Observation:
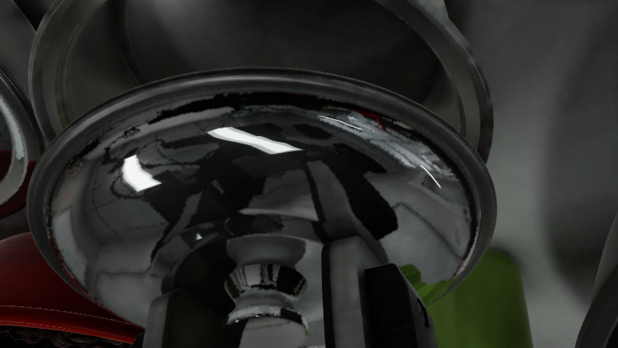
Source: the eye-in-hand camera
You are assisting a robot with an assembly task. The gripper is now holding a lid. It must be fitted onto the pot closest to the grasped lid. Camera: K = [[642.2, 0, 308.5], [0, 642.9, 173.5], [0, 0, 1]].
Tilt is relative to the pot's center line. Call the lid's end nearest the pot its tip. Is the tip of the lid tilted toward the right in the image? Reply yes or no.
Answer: no

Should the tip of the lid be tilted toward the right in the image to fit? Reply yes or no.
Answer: yes

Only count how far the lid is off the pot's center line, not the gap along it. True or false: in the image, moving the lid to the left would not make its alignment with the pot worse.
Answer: True

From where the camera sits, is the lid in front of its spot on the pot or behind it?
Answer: behind
